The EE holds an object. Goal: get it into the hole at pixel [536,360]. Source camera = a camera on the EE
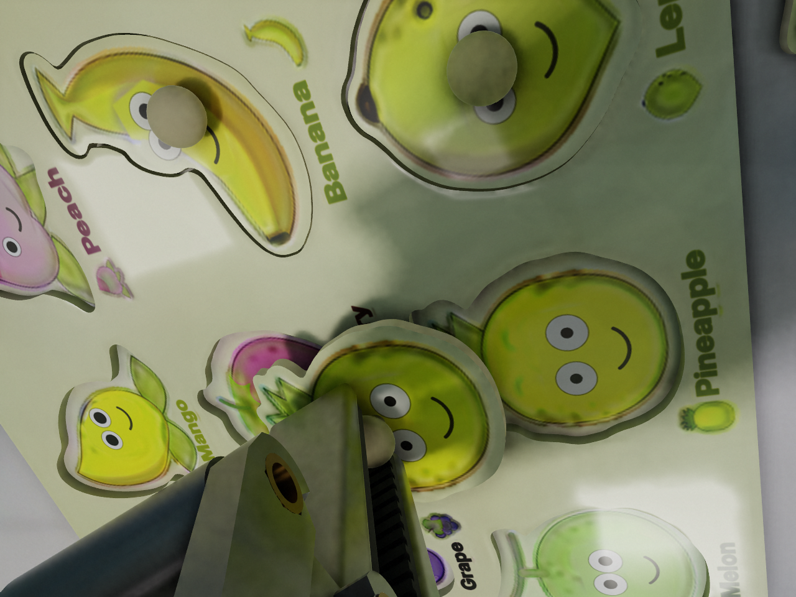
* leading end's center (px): [376, 417]
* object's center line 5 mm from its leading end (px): [370, 430]
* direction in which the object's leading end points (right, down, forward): [0.24, -0.42, 0.88]
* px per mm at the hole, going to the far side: 3.6
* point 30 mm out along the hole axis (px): [539, 442]
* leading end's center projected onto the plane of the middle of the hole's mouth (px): [386, 391]
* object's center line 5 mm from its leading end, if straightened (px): [371, 430]

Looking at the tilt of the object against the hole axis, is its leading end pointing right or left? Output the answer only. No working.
right

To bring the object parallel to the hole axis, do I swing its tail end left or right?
right

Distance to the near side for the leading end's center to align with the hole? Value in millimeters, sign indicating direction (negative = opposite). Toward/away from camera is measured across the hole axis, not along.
18.8

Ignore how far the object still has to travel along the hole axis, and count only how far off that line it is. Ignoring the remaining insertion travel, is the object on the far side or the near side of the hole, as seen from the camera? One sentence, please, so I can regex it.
It is on the far side.

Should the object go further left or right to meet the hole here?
right

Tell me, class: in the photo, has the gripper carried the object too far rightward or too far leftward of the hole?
It has carried it too far leftward.
